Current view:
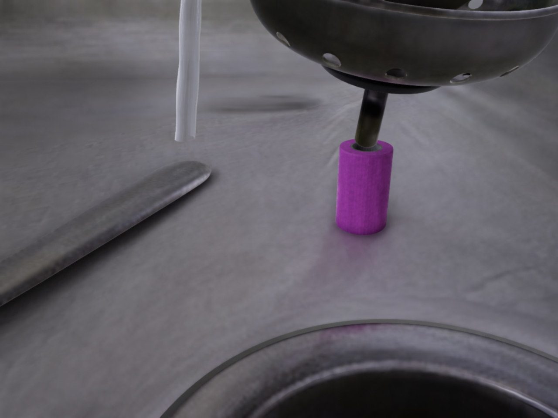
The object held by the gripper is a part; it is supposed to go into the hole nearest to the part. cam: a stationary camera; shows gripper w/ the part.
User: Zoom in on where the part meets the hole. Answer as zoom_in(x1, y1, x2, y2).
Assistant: zoom_in(280, 10, 470, 200)
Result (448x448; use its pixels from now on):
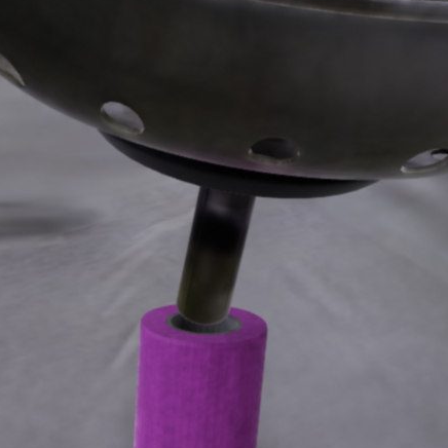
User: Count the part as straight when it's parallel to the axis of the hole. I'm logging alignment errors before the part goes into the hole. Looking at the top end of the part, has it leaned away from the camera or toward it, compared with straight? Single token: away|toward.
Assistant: toward
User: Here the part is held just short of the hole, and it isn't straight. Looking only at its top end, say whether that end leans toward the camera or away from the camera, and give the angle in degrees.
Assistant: Toward the camera, 12°
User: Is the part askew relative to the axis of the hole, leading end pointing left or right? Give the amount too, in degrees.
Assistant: 7° left
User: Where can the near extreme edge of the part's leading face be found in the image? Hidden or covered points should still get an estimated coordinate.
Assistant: (199, 328)
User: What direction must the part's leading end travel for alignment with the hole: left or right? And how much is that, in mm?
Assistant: 0.4 mm right
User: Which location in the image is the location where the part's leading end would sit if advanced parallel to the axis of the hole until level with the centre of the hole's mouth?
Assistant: (198, 345)
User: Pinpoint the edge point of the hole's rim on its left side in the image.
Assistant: (170, 320)
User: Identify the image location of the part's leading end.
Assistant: (200, 315)
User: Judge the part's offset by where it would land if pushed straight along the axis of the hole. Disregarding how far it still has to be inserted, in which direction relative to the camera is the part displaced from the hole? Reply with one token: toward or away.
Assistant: toward
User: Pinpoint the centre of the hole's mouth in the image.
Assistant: (203, 322)
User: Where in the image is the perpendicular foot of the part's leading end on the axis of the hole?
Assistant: (205, 293)
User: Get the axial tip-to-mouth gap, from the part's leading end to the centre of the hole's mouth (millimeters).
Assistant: 4.1
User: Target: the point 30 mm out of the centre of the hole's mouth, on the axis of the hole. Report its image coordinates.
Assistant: (220, 93)
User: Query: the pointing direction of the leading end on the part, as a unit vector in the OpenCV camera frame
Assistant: [-0.09, 0.78, 0.62]
